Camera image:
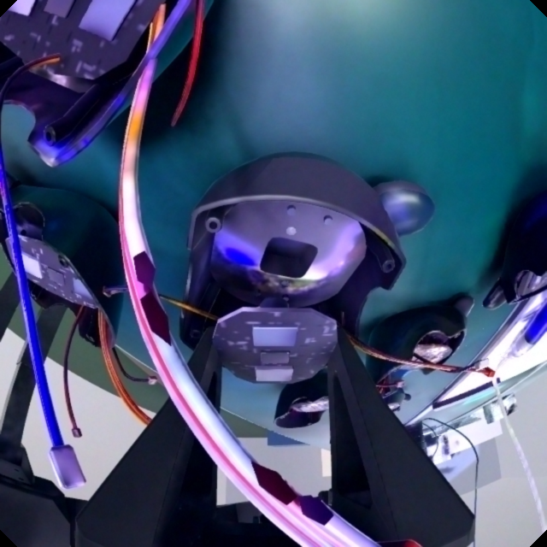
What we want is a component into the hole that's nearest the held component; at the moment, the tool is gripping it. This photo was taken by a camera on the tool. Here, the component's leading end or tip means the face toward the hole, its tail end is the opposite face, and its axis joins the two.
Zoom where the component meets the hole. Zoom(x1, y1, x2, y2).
zoom(150, 210, 330, 390)
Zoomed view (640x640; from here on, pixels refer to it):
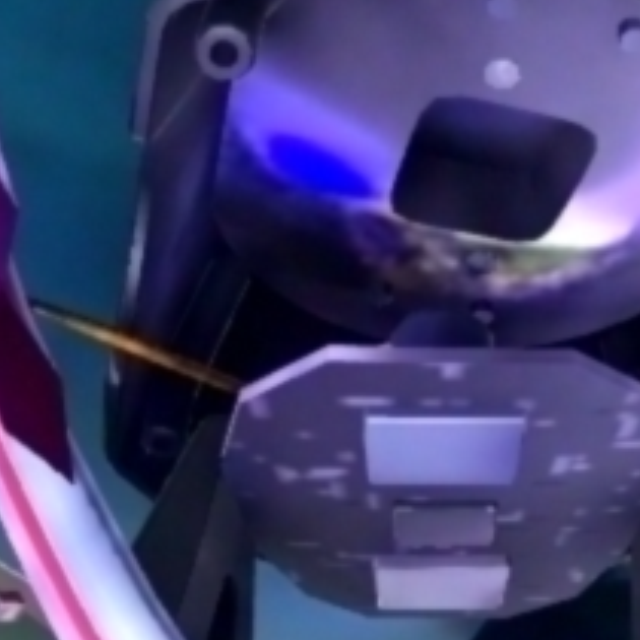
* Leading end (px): [441, 331]
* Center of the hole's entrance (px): [490, 174]
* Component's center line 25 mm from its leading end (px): [443, 530]
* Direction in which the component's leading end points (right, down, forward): [-0.01, -0.75, 0.66]
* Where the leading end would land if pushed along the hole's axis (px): [441, 247]
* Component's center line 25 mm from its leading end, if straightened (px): [442, 528]
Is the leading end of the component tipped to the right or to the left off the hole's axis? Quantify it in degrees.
0 deg
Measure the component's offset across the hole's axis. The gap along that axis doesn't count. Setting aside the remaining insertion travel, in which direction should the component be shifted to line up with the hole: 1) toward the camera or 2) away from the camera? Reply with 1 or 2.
1
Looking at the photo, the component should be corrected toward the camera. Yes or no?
Yes
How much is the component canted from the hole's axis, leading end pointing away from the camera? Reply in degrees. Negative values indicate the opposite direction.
-1
